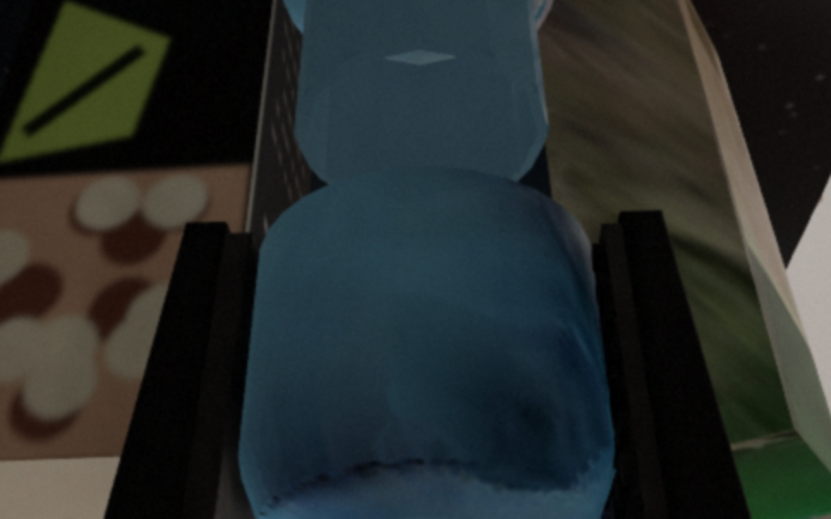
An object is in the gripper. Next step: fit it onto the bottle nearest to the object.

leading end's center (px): [425, 273]
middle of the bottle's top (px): [421, 136]
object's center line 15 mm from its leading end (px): [426, 389]
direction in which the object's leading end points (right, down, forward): [0.01, -0.77, 0.64]
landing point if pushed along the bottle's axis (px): [423, 136]
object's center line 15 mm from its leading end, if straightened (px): [427, 389]

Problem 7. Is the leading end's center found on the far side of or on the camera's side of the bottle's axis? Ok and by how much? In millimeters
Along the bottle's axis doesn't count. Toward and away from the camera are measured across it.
camera's side, 0.1 mm

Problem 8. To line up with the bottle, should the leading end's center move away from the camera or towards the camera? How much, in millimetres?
away, 0.1 mm

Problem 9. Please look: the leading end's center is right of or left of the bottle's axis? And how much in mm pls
right, 0.2 mm
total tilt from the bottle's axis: 1°
